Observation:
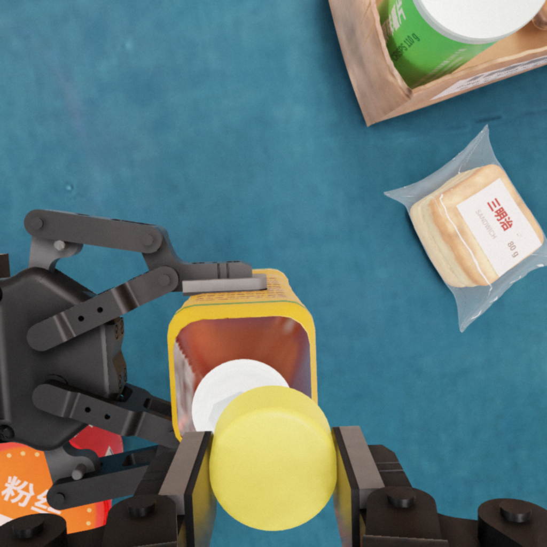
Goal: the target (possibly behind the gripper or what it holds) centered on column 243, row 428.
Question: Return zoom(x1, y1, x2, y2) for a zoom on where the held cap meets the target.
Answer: zoom(130, 297, 380, 547)
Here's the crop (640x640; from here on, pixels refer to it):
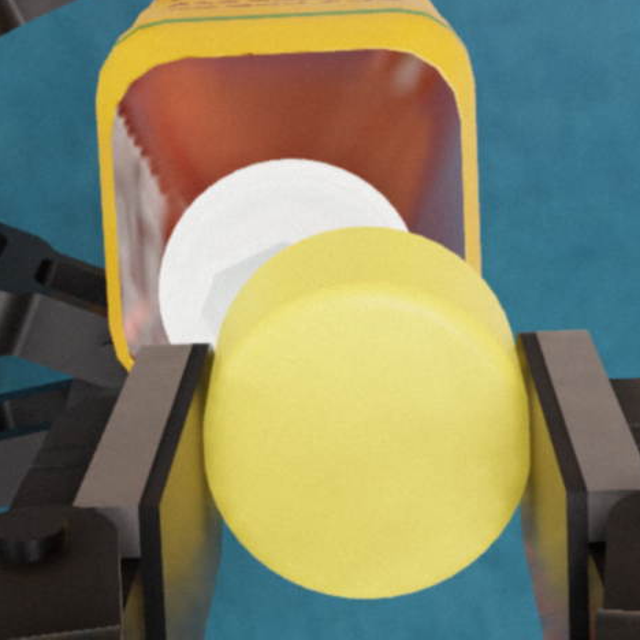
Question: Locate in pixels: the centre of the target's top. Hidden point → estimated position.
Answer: (290, 337)
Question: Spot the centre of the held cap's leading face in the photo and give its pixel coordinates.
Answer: (365, 372)
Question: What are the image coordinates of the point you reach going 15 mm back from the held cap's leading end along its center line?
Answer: (367, 437)
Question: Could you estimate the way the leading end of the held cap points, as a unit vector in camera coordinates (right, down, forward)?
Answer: [-0.02, -0.13, 0.99]
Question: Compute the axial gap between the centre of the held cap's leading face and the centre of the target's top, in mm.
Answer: 19 mm
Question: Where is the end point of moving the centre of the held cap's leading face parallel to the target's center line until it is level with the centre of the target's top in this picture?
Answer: (358, 309)
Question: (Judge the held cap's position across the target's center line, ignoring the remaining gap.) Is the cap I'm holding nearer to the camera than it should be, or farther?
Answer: It's nearer than it should be.
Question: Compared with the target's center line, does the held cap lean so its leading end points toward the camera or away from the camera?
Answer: toward
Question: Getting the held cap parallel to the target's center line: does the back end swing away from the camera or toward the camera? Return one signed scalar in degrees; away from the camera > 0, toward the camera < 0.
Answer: -2
